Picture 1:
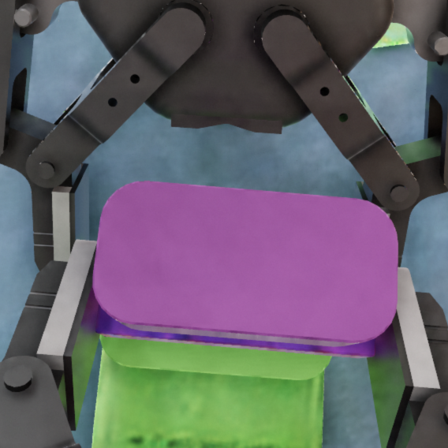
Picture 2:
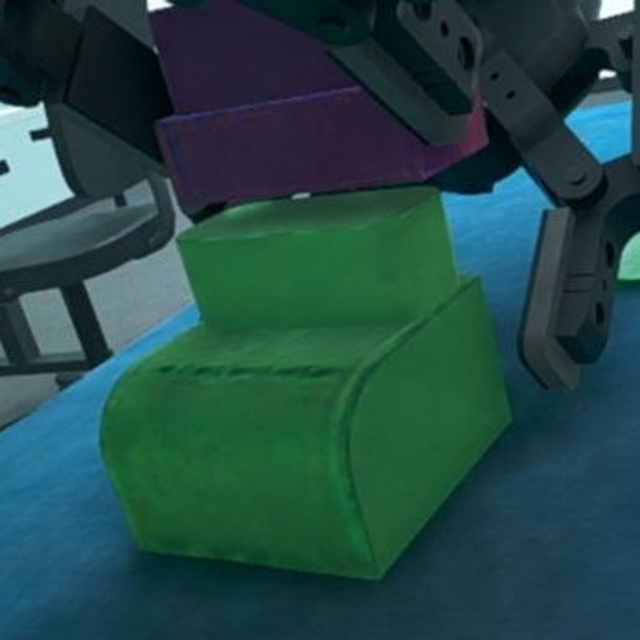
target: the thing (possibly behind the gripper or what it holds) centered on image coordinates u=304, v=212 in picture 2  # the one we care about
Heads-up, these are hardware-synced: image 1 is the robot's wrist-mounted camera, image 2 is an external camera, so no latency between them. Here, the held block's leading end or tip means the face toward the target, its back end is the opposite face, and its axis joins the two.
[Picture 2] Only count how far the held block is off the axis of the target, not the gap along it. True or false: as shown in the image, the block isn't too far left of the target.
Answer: True
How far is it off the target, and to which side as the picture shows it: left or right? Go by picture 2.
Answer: 7.8 mm to the right
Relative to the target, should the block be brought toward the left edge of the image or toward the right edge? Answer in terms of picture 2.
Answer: It should be brought toward the left edge.
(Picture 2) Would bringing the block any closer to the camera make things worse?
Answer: No
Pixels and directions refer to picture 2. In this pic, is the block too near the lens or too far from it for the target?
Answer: Too far
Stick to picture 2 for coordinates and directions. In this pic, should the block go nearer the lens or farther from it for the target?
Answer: Nearer
